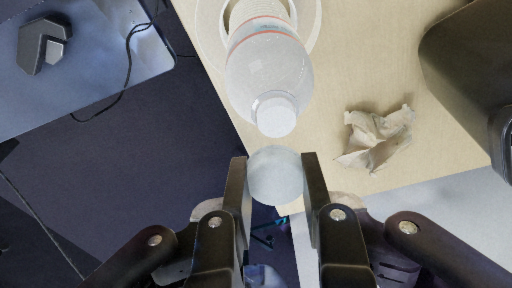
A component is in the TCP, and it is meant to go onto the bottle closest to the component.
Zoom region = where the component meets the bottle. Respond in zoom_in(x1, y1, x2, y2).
zoom_in(190, 90, 310, 210)
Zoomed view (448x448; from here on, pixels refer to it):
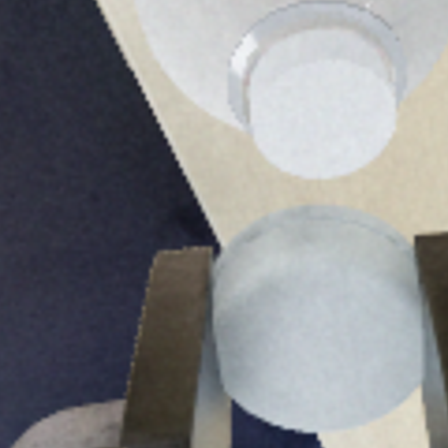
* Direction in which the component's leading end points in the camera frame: [0.04, -0.51, 0.86]

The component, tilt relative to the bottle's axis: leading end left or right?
Right

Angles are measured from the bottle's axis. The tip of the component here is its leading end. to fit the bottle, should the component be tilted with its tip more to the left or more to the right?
left
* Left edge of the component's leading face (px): (211, 309)
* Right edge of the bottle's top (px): (397, 110)
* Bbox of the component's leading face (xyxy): [209, 202, 428, 380]
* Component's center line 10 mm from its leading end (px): (320, 345)
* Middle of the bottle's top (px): (324, 122)
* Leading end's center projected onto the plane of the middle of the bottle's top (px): (295, 138)

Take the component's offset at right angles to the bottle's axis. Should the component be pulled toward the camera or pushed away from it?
pulled

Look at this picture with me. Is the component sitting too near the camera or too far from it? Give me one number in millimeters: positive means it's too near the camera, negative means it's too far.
-2.1 mm

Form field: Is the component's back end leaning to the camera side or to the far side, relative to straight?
The back end leans 10° to the camera side.

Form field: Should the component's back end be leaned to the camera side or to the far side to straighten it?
The back end should be leaned 10° to the far side.
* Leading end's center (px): (318, 296)
